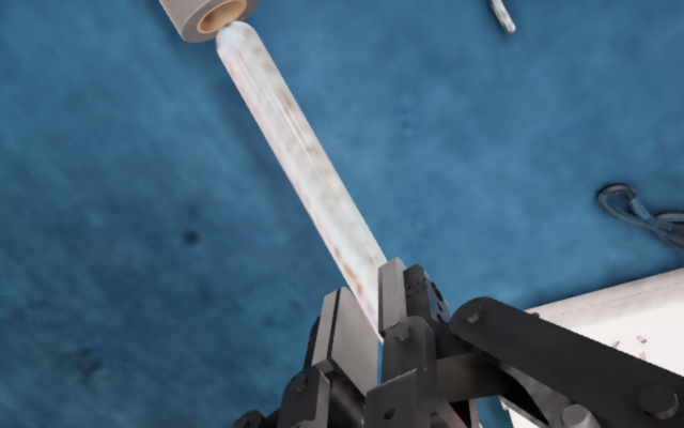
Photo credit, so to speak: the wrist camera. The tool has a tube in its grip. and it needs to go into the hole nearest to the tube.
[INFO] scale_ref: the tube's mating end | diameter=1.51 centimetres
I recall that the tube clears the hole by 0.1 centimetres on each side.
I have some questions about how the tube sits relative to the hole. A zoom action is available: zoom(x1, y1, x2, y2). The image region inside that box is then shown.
zoom(140, 0, 330, 190)
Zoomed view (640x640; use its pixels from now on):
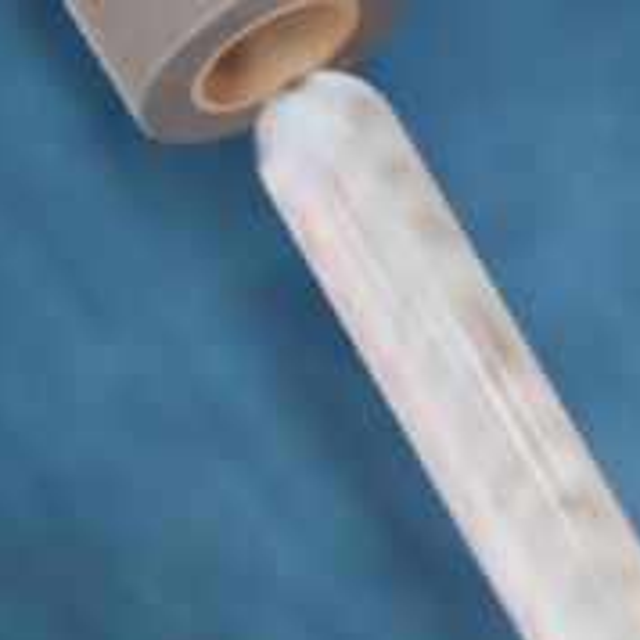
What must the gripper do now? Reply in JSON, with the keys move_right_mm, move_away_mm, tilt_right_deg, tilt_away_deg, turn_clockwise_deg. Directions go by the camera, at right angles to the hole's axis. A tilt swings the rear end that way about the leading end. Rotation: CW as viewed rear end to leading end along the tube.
{"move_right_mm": 0.1, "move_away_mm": 2.8, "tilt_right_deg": 1, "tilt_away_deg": 4, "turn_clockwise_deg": 0}
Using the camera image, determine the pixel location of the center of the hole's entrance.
(275, 55)
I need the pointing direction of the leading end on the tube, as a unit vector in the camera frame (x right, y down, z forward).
[-0.49, -0.87, 0.06]
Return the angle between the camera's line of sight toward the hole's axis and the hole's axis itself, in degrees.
69
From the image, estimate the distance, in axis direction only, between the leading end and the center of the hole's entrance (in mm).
5
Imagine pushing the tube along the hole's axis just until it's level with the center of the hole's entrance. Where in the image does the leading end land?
(269, 46)
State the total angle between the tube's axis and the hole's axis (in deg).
5
